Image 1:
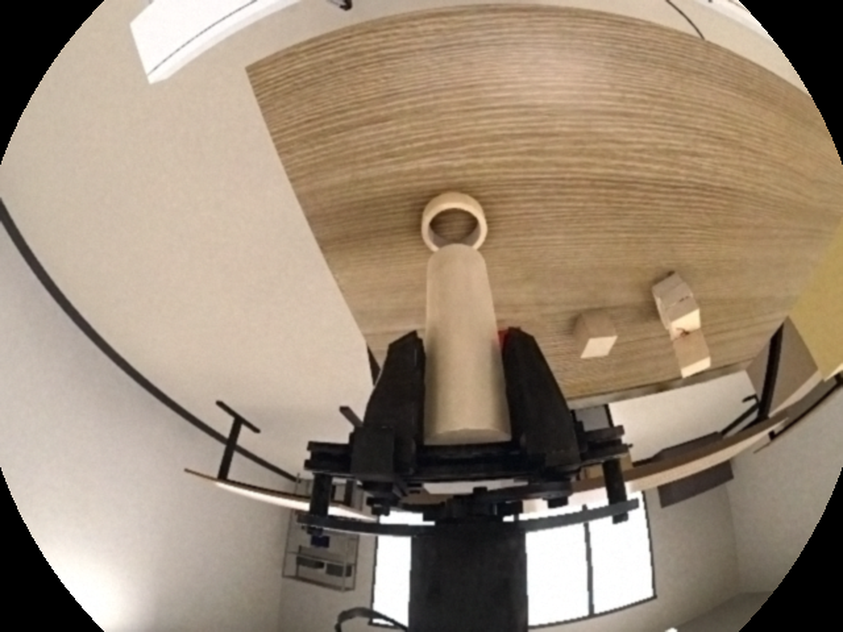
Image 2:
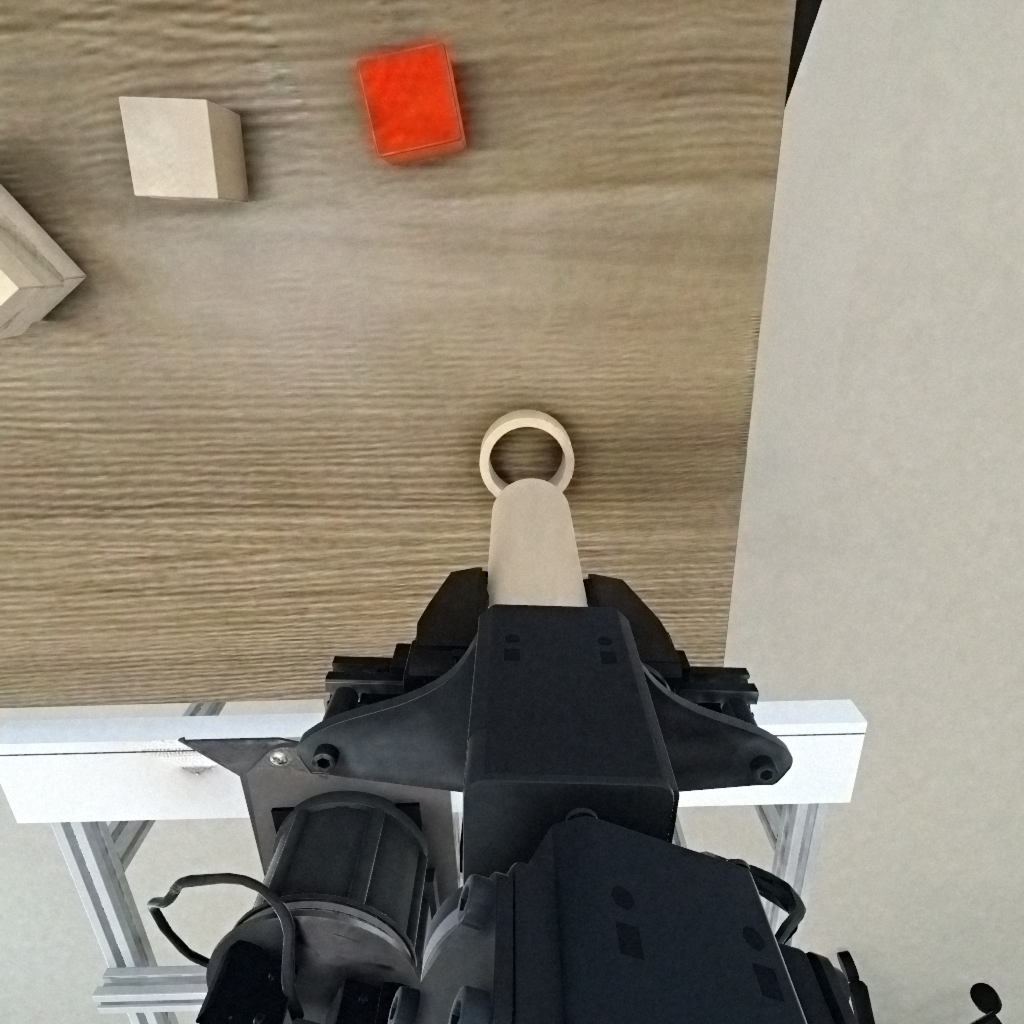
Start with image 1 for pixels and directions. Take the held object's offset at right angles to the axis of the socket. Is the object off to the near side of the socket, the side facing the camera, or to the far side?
near
